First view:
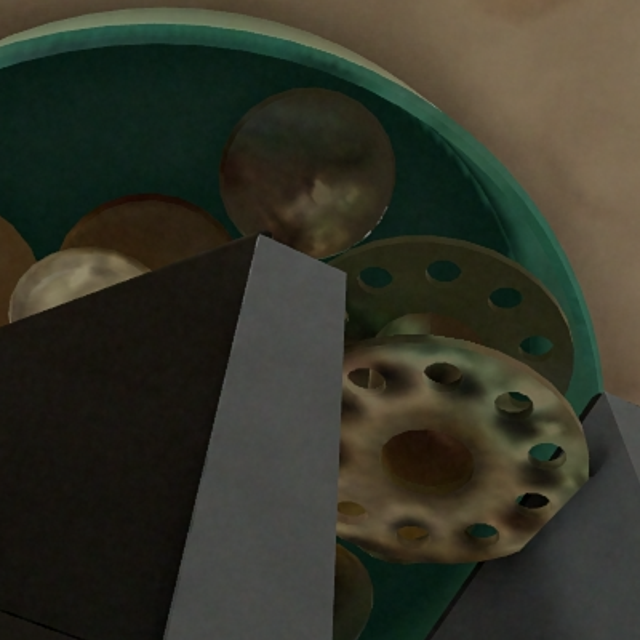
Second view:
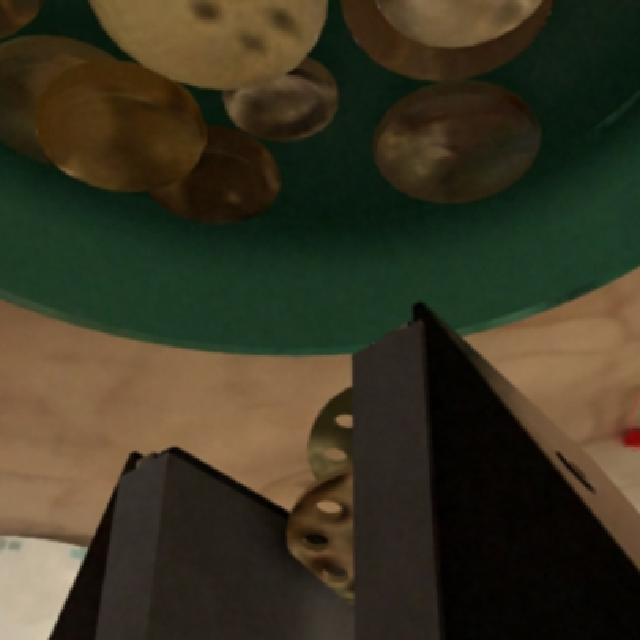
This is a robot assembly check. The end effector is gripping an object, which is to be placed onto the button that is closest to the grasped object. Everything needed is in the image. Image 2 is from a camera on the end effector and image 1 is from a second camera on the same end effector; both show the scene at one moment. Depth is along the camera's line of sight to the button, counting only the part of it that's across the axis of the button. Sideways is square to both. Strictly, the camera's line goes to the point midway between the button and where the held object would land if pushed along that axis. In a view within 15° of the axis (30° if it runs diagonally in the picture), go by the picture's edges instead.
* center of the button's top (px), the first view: [309, 179]
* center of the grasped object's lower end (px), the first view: [429, 349]
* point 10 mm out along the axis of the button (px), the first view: [322, 207]
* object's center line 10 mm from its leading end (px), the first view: [420, 451]
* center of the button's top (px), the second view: [457, 154]
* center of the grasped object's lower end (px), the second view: [415, 454]
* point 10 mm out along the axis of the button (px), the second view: [462, 232]
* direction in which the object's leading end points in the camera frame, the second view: [0.12, -0.70, 0.70]
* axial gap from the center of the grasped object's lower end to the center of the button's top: 33.5 mm
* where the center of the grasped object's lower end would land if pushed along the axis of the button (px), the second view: [402, 170]
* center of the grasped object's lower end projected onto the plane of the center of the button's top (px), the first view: [355, 215]
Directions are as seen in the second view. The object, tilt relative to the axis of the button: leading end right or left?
right
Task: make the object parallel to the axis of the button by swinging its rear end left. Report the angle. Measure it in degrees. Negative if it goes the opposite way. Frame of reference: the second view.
-6
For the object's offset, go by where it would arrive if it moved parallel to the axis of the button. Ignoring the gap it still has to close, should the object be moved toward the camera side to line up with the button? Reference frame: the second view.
Yes
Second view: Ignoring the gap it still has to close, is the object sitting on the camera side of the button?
No
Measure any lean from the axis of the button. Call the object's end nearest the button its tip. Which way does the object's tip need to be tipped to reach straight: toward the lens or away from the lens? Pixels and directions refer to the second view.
Toward the lens, by 22°.
